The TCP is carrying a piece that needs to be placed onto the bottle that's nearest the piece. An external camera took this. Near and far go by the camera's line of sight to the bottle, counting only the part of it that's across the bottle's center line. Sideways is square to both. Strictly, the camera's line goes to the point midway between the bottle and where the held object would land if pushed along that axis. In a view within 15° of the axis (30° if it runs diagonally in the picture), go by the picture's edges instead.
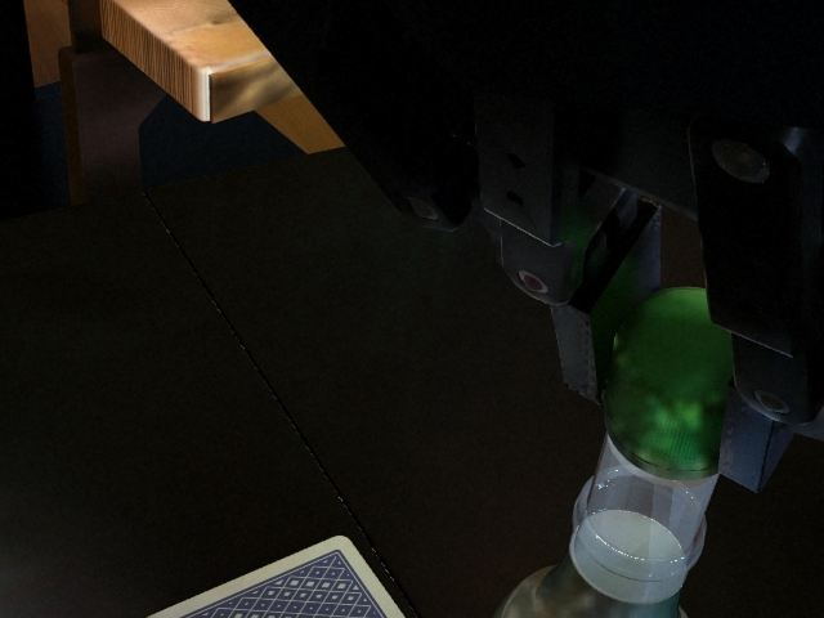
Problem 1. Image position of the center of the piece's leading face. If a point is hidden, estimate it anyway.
(675, 419)
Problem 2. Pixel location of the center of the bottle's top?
(665, 443)
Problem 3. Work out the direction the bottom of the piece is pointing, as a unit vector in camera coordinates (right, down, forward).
[0.04, 0.62, 0.78]
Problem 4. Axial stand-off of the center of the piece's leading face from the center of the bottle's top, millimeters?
5 mm
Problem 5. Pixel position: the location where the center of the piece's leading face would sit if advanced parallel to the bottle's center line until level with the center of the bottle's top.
(669, 439)
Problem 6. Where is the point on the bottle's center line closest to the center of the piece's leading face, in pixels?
(671, 423)
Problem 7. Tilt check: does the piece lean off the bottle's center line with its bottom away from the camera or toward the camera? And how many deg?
14 degrees away
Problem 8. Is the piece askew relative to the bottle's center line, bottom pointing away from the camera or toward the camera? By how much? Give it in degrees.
14 degrees away
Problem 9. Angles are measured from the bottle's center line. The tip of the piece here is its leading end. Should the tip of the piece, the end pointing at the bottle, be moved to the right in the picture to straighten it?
No
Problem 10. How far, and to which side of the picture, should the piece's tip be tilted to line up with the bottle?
3° to the left
